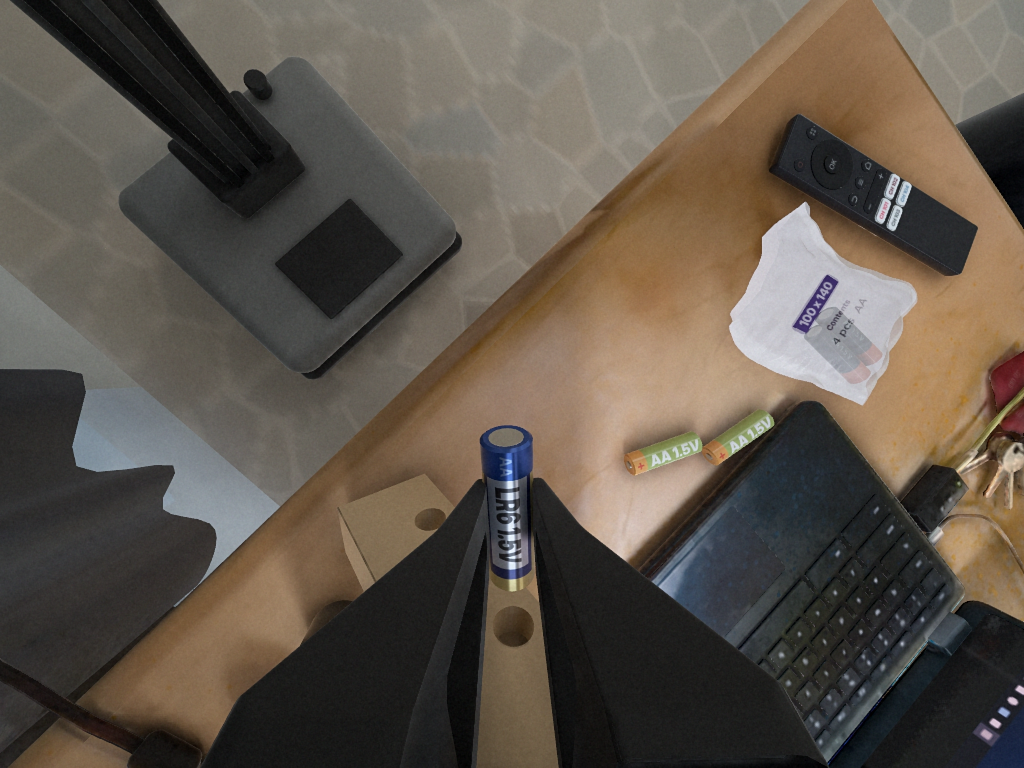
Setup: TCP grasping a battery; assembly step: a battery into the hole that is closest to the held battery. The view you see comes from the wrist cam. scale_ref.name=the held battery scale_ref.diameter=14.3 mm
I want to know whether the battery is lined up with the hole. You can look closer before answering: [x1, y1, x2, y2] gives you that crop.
[320, 360, 690, 730]
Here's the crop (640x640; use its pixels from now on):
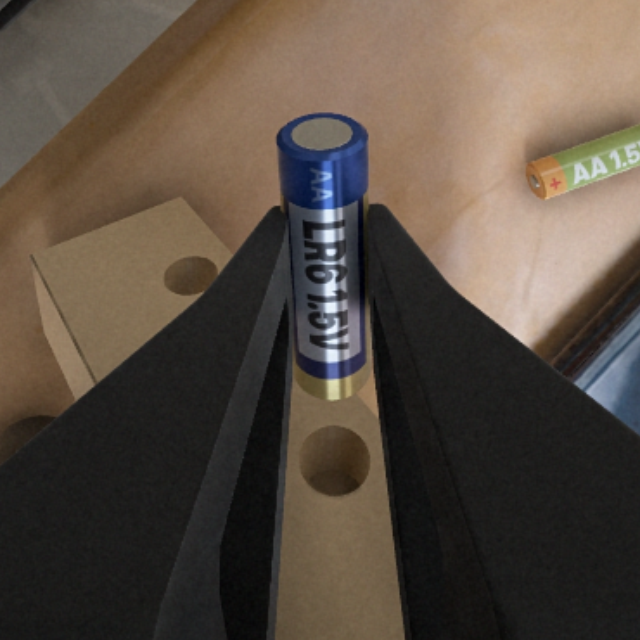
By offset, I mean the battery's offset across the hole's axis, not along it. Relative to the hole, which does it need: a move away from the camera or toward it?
away
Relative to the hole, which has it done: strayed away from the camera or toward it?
toward
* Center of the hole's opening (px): (334, 459)
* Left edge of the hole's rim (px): (298, 456)
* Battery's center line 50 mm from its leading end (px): (322, 135)
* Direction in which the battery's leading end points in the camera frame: [0.03, 0.92, 0.38]
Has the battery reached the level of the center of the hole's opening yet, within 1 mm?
No
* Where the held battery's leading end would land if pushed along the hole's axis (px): (327, 481)
